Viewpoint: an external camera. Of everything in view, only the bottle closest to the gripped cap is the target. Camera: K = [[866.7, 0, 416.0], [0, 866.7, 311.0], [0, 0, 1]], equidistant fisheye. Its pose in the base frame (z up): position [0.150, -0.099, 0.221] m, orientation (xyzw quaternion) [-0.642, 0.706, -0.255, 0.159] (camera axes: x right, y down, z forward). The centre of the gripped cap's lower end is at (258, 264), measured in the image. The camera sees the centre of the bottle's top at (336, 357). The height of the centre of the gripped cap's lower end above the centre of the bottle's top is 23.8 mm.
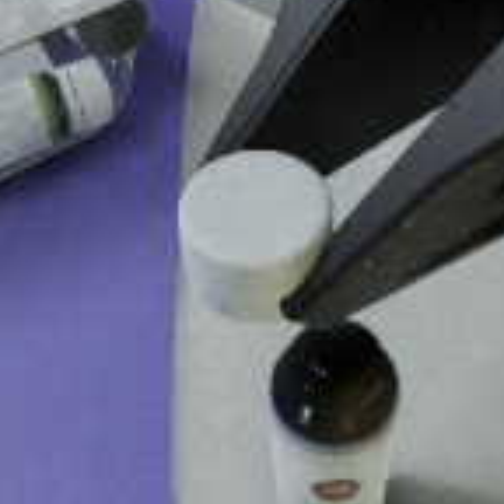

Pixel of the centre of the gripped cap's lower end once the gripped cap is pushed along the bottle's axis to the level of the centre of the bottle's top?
(265, 350)
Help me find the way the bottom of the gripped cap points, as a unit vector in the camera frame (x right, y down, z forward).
[-0.11, 0.56, 0.82]
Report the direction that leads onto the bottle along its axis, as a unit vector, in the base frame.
[0.00, 0.00, -1.00]
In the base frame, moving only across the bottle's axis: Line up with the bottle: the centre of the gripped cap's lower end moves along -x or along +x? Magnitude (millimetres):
2.1 mm -x
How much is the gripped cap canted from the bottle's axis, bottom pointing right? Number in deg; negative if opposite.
-1
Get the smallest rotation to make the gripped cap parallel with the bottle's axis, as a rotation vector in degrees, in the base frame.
[-1, 0, 0]
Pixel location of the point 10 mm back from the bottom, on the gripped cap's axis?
(256, 219)
